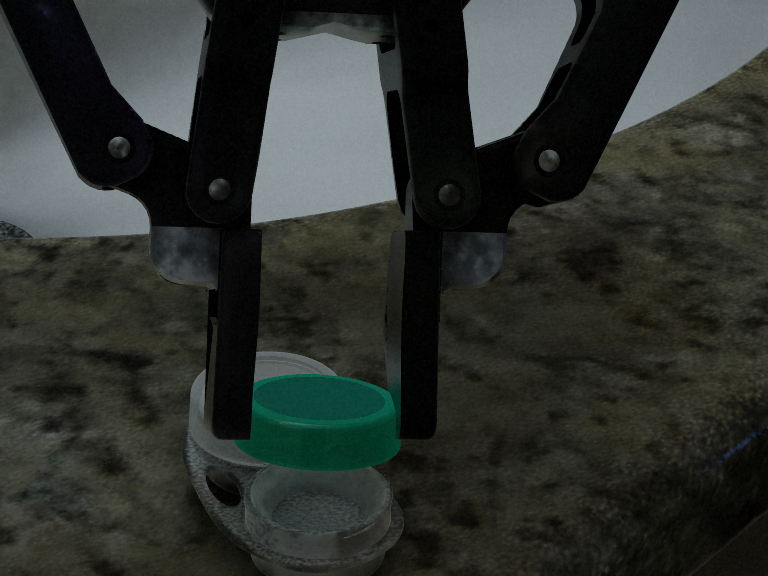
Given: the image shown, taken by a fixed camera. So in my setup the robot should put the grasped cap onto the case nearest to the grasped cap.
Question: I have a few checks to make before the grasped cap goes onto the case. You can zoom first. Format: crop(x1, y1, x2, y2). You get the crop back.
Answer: crop(200, 326, 450, 576)
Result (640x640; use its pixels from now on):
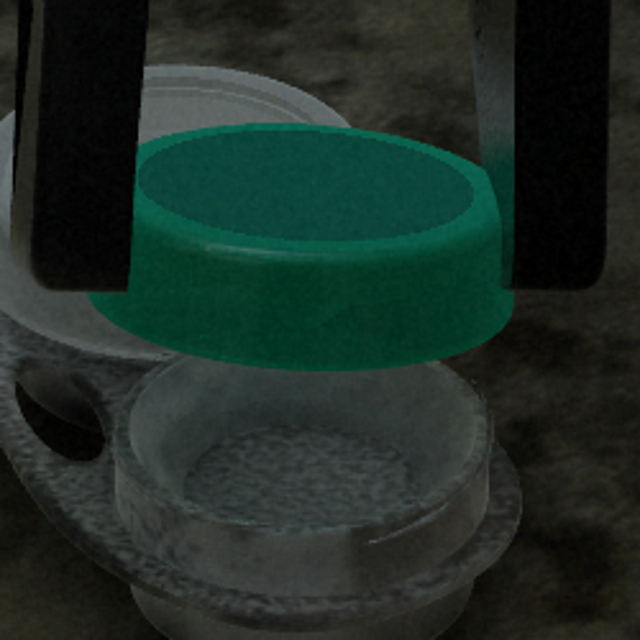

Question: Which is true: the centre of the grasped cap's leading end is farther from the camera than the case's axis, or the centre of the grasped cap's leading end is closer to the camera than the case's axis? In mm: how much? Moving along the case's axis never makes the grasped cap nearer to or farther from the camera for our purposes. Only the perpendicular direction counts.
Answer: farther, 1.7 mm

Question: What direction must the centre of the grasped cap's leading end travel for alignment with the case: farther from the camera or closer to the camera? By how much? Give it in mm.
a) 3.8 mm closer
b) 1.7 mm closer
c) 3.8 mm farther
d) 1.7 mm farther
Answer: b

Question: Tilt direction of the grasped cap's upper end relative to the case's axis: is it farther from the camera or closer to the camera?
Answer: farther

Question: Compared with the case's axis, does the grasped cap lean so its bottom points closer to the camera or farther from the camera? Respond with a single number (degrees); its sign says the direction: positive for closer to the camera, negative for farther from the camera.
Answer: 12
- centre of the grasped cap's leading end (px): (299, 296)
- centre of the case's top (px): (302, 425)
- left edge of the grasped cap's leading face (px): (84, 286)
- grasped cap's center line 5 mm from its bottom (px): (302, 232)
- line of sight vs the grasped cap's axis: 70°
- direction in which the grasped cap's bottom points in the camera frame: [-0.06, 0.96, 0.29]
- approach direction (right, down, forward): [-0.02, 0.87, 0.48]
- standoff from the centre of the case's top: 10.0 mm
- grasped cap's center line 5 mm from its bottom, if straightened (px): (299, 238)
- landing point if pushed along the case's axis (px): (298, 412)
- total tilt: 13°
